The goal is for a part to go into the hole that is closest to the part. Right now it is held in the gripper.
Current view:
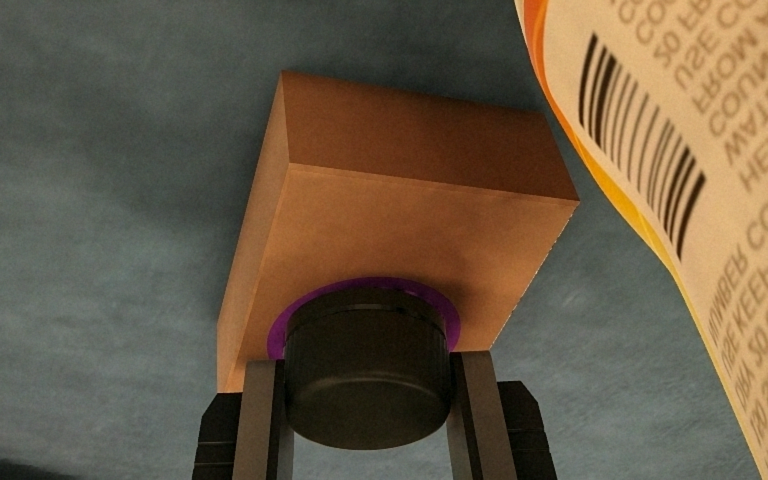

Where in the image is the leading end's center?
[365, 331]
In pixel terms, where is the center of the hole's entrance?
[364, 340]
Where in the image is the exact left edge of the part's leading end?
[286, 335]
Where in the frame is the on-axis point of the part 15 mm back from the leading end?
[366, 406]
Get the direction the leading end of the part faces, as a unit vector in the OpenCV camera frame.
[-0.02, -0.79, 0.62]
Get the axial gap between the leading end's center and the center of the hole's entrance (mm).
2.1 mm
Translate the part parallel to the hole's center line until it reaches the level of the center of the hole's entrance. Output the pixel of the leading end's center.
[364, 322]
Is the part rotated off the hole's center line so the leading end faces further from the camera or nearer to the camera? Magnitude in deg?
Nearer, 4°
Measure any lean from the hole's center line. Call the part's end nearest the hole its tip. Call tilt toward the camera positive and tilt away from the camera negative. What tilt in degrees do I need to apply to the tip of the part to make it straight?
-4°
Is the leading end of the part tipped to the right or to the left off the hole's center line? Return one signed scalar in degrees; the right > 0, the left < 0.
7
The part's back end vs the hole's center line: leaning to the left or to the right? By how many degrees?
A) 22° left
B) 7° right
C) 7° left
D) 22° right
C
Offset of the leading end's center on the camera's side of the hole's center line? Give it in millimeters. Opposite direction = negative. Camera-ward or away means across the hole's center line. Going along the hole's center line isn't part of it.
5.7
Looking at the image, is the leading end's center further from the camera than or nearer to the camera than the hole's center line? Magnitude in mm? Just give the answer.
Nearer, 5.7 mm
